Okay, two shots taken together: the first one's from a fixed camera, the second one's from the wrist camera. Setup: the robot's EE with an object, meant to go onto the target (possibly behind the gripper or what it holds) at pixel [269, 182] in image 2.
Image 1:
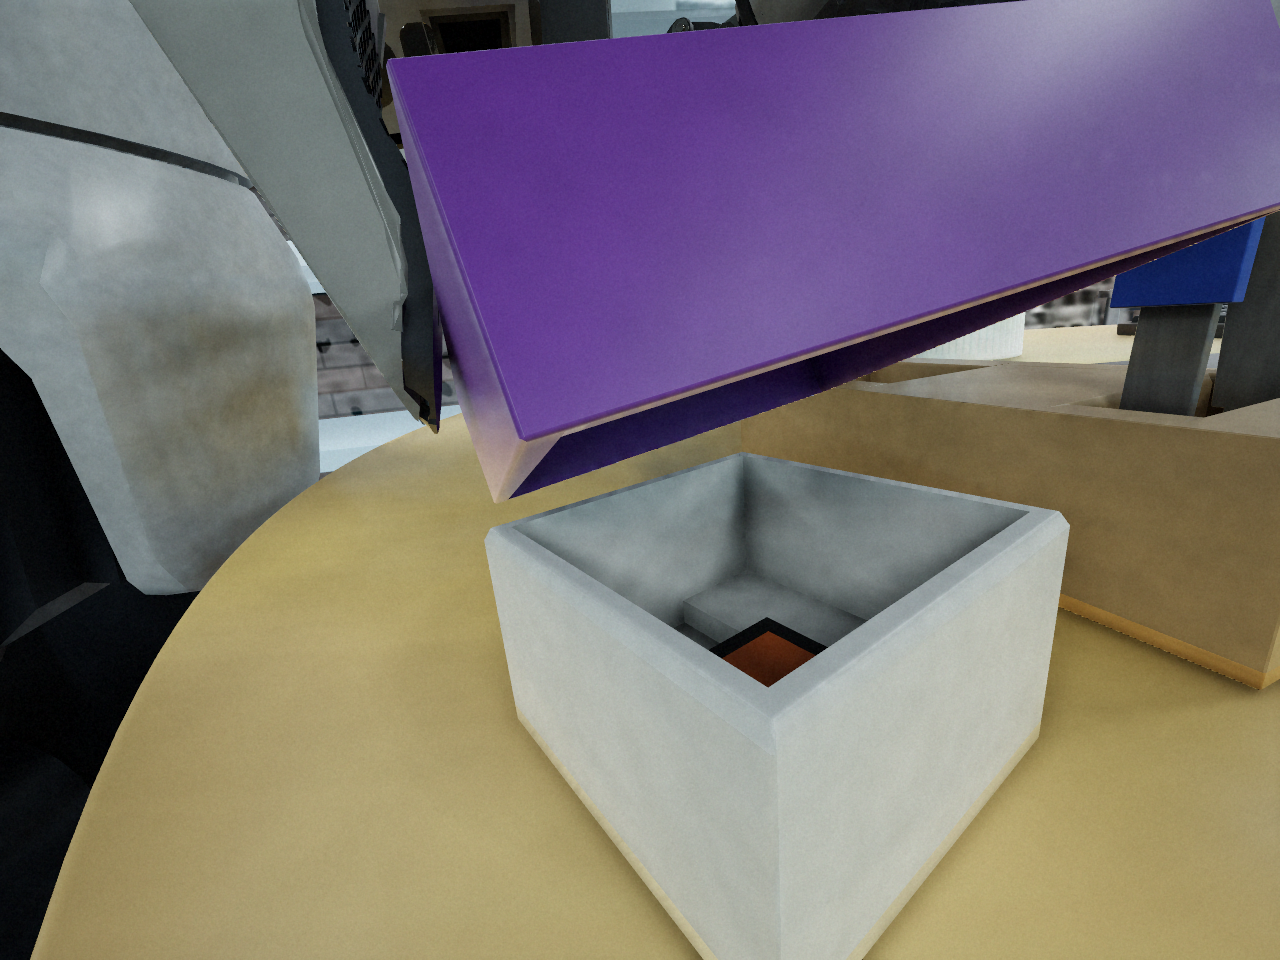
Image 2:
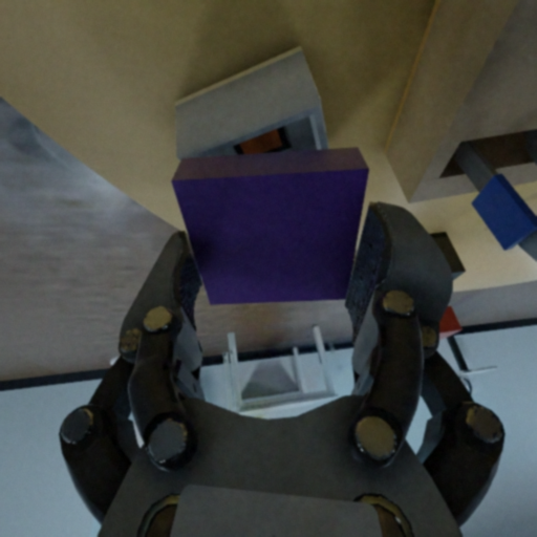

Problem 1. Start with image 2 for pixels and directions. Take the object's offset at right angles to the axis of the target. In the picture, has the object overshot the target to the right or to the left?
It has overshot to the left.

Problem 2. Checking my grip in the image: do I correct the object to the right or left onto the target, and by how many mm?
Right, 1.9 mm

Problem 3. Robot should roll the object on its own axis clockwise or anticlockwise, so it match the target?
anticlockwise

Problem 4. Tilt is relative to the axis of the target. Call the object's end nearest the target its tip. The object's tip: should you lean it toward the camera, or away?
toward

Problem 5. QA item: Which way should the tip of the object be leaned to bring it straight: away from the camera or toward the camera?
The tip should be leaned 20° toward the camera.

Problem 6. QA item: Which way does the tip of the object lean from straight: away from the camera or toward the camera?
The tip leans 20° away from the camera.

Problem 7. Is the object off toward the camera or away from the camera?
away from the camera

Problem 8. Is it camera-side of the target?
No.

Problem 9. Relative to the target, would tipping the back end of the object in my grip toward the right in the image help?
Yes

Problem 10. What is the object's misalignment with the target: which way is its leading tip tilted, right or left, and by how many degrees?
Right, 6 degrees
